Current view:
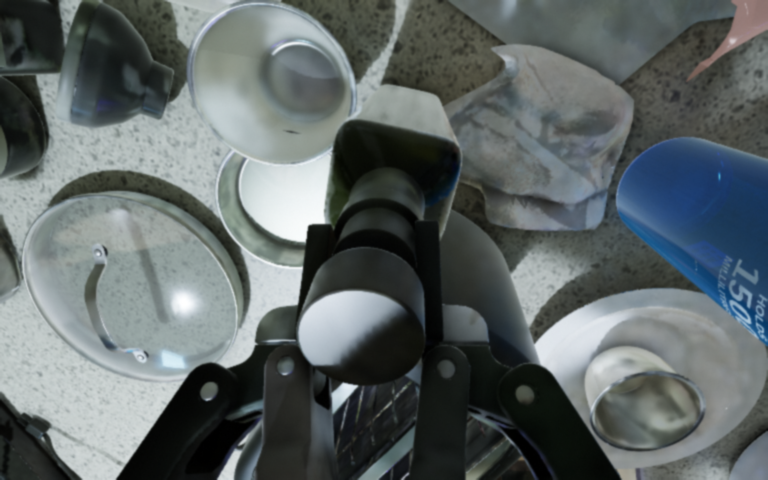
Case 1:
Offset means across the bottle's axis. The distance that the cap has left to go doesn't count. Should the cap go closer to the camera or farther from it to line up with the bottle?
Closer
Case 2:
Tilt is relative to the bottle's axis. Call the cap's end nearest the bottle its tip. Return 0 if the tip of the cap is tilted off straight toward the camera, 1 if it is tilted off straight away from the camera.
0
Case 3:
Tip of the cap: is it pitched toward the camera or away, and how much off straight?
Toward, 4°
